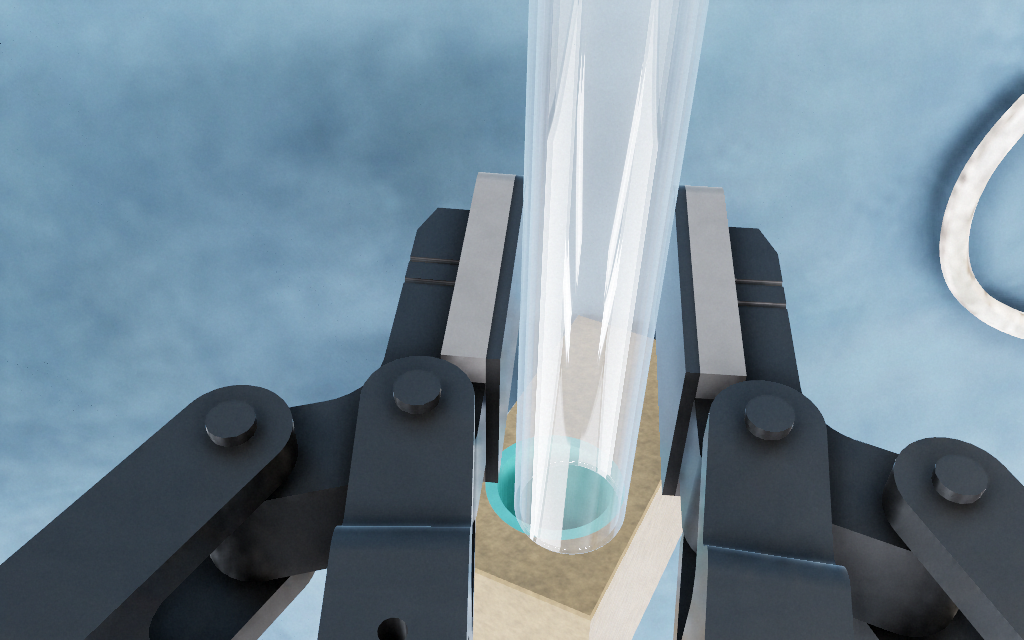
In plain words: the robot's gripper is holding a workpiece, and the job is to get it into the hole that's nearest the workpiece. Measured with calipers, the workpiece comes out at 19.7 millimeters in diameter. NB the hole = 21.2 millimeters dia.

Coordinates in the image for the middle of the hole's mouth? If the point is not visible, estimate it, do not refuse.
(555, 484)
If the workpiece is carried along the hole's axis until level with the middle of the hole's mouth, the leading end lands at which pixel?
(569, 512)
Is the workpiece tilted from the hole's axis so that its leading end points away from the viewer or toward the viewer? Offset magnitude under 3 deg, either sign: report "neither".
away
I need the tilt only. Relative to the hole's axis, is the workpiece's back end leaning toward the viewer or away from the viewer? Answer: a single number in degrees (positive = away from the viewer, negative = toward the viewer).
-7.4
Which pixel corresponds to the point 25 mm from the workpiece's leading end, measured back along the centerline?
(577, 419)
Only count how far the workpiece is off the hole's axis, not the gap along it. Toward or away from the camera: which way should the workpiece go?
Away from the camera
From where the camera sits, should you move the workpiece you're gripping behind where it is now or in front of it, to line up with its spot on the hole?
Behind
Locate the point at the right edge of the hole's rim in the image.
(613, 489)
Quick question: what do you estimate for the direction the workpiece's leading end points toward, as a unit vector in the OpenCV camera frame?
[-0.01, 0.69, 0.72]
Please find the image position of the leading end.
(569, 506)
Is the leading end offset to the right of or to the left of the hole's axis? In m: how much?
0.0029 m right
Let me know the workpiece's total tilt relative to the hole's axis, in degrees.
7.4
